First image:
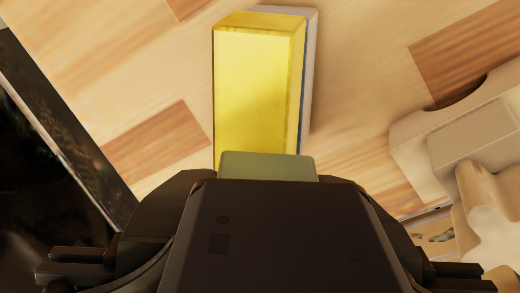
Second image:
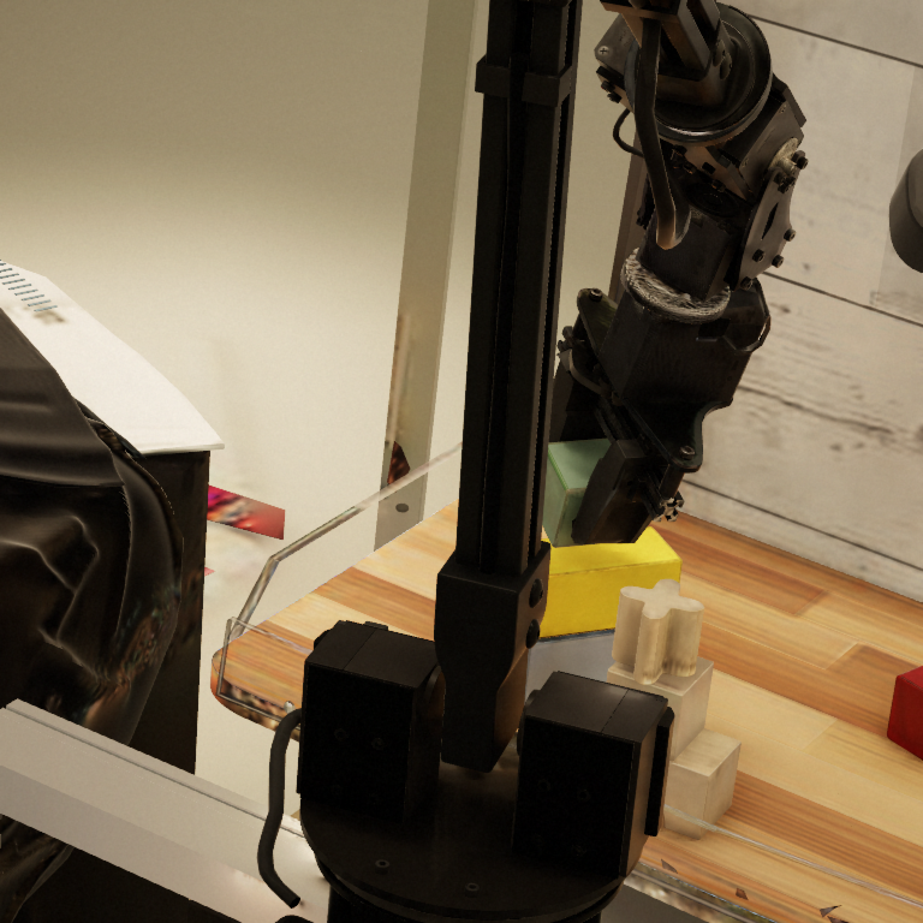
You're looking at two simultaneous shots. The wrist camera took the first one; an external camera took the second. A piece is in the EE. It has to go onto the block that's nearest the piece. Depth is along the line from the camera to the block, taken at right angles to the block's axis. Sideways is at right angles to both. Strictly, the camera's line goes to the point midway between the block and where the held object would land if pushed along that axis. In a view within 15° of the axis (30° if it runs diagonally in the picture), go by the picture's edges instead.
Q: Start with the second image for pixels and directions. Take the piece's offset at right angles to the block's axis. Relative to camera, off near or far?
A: Near

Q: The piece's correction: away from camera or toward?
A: Away from the camera.

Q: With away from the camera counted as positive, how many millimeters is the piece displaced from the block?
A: -18.4 mm

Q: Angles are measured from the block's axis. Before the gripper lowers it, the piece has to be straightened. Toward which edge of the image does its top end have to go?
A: Left

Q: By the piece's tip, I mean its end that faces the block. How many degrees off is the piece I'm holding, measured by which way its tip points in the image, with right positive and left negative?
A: -6°

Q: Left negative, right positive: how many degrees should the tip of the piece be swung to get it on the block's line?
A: 6°

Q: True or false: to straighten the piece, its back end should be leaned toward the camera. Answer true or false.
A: false

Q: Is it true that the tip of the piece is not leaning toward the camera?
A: Yes

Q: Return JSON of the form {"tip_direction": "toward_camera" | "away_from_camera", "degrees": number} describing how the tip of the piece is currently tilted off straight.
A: {"tip_direction": "away_from_camera", "degrees": 13}

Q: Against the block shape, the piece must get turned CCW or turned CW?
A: CCW

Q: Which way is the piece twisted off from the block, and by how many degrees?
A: Clockwise, 2°

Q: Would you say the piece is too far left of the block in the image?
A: Yes

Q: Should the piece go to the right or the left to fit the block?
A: It should go to the right.
